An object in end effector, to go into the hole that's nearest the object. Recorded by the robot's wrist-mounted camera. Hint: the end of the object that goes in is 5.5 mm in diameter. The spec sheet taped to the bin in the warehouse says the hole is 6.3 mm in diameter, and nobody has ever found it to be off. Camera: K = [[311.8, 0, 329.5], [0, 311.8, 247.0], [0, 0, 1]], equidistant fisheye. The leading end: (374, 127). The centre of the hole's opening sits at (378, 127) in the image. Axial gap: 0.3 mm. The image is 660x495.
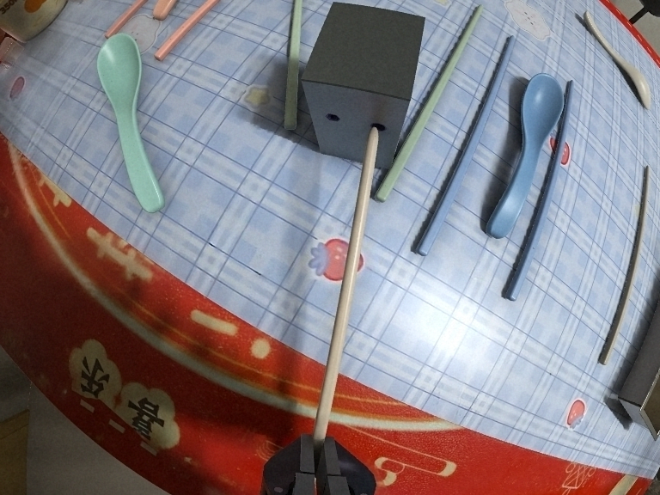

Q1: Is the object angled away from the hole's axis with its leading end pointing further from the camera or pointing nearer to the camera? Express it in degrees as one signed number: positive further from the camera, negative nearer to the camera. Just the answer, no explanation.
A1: -7.2
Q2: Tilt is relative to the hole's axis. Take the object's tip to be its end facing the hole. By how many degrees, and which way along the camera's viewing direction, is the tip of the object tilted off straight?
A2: 7.2° toward the camera
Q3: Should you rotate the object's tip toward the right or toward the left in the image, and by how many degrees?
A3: Toward the right, 4.7°
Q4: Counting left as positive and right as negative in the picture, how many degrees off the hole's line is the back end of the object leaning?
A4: -4.7°
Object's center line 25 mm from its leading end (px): (366, 178)
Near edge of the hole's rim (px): (379, 123)
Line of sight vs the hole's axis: 61.6°
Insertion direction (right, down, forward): [0.26, -0.96, 0.08]
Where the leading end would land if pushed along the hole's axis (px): (374, 126)
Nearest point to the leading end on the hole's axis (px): (378, 127)
